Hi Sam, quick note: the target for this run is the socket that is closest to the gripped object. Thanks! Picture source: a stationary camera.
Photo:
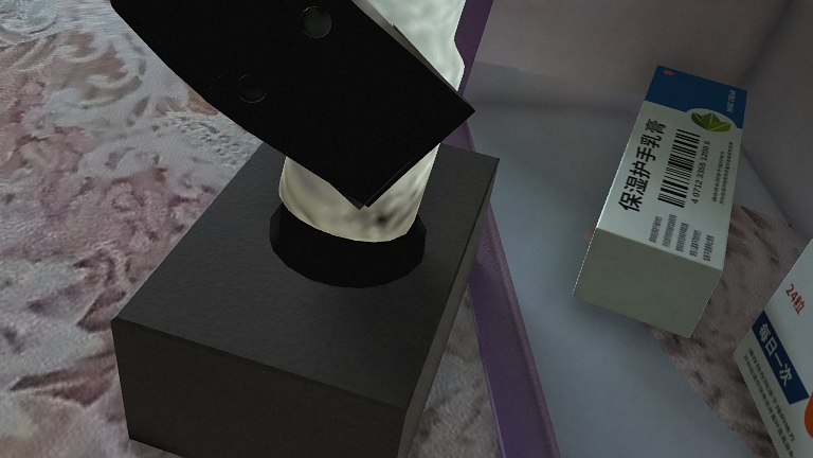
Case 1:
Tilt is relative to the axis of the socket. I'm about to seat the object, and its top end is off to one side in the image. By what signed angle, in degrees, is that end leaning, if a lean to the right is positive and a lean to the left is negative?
10°
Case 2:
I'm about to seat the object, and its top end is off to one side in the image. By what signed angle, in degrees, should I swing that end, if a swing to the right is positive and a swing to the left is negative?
-10°
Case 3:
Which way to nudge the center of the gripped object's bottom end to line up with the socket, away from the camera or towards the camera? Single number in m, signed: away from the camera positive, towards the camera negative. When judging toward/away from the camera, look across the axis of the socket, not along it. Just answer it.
+0.0005
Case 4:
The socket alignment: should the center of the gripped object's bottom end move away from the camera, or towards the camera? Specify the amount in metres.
0.0005 m away
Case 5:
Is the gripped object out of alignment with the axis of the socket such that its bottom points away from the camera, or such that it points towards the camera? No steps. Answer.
Towards
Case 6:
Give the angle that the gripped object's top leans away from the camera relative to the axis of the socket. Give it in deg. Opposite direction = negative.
+15
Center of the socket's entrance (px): (349, 232)
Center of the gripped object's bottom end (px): (343, 213)
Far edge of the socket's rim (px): (353, 185)
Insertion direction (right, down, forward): [-0.12, 0.77, 0.63]
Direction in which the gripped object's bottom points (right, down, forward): [-0.29, 0.88, 0.38]
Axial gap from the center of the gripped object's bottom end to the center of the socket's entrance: 0.0055 m
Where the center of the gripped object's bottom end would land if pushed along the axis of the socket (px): (341, 233)
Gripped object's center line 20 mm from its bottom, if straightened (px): (351, 135)
